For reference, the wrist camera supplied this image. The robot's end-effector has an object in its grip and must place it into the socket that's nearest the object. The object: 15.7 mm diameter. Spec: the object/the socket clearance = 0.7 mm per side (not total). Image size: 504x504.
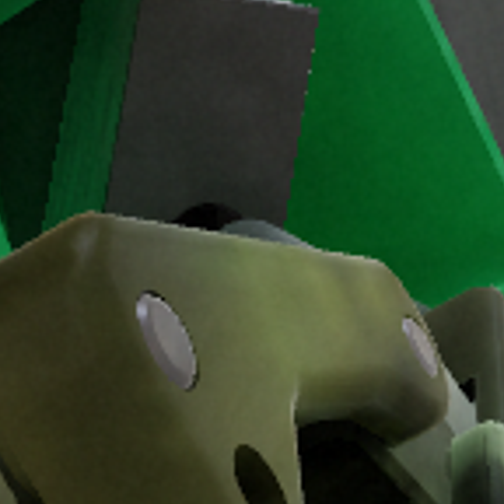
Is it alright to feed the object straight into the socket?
No. Move the object 1.4 mm right and 3.4 mm down in the image. Then slide it straight in.
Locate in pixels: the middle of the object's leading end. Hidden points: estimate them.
(243, 267)
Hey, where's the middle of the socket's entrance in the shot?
(208, 252)
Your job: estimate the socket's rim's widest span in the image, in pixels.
102 px
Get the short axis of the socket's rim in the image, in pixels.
91 px
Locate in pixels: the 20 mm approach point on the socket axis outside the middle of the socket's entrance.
(240, 279)
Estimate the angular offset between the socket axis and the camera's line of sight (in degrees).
20°
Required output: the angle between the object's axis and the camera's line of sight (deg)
21°
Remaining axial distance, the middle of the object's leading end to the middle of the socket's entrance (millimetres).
26.5 mm
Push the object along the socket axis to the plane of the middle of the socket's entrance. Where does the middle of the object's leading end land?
(200, 233)
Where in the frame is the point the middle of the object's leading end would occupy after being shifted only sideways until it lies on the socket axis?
(252, 288)
